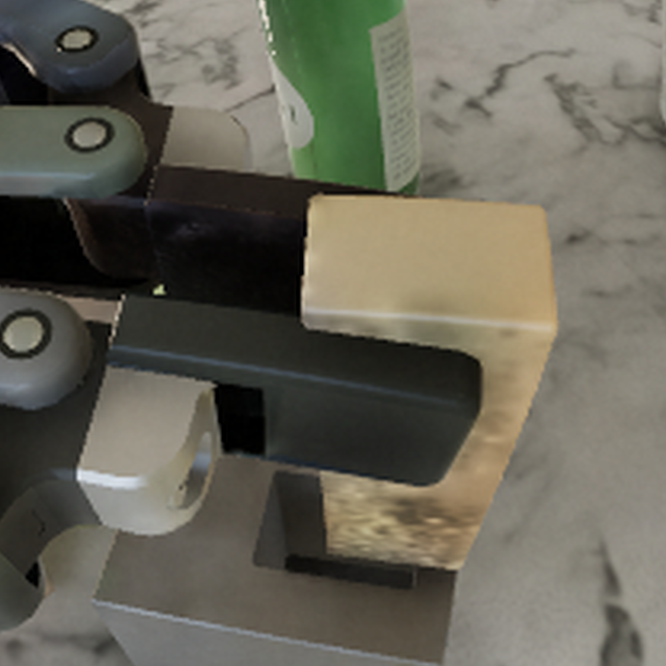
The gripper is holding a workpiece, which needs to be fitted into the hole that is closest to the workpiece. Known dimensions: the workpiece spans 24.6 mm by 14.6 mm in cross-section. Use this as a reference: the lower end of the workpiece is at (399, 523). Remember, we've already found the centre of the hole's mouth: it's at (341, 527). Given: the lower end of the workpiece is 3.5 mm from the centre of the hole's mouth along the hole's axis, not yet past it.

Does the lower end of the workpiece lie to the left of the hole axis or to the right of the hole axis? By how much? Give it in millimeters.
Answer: 11 mm right

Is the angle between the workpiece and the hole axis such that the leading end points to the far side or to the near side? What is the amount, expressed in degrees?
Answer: 9 deg to the far side

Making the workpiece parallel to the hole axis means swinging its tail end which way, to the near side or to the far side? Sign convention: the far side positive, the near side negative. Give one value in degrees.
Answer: 9
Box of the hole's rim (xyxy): [250, 470, 427, 591]
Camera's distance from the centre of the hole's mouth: 14.8 cm
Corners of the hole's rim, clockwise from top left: (273, 470), (427, 489), (413, 591), (250, 565)
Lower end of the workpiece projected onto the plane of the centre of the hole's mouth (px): (398, 532)

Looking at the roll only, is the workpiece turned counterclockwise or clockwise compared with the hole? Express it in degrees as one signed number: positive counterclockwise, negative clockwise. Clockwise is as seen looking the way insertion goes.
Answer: 2
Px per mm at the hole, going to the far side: 4.9
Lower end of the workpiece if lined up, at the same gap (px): (341, 518)
